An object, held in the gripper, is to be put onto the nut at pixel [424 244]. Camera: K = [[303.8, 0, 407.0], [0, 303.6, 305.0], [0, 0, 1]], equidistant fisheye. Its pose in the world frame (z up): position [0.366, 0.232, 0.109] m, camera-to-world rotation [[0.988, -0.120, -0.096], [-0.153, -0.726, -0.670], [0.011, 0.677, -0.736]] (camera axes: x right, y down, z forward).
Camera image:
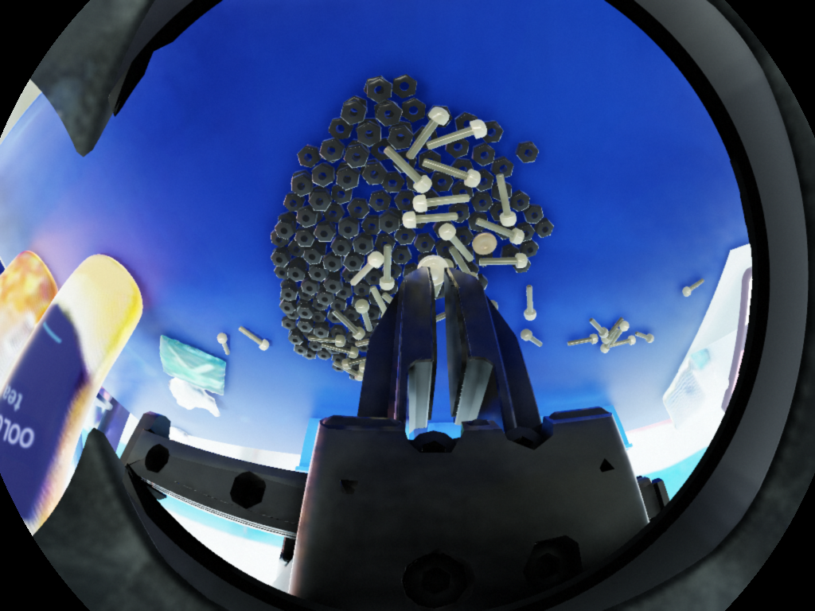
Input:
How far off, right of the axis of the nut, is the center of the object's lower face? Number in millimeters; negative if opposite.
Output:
+2
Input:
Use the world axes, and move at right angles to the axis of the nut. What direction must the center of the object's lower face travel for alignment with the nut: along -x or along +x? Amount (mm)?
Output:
-x, 2 mm
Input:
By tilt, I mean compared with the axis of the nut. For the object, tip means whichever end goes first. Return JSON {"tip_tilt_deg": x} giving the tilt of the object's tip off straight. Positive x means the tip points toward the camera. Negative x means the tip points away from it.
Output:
{"tip_tilt_deg": -13}
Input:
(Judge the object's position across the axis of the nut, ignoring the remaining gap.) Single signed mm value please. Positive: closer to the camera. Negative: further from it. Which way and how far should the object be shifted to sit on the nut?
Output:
3
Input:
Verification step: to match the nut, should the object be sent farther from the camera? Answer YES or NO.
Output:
NO
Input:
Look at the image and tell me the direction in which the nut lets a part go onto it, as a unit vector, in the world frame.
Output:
[0.00, 0.00, -1.00]
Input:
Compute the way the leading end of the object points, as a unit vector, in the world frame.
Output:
[-0.01, -0.22, -0.98]
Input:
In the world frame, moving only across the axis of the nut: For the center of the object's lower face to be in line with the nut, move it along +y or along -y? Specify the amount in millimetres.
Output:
+y, 3 mm
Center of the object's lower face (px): x=432, y=269
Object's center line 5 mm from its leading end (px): x=433, y=275
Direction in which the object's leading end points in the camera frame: [0.01, -0.50, 0.87]
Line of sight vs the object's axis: 23°
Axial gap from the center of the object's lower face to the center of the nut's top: 13 mm
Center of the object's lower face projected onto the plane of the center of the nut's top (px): x=430, y=251
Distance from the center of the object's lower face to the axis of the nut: 4 mm
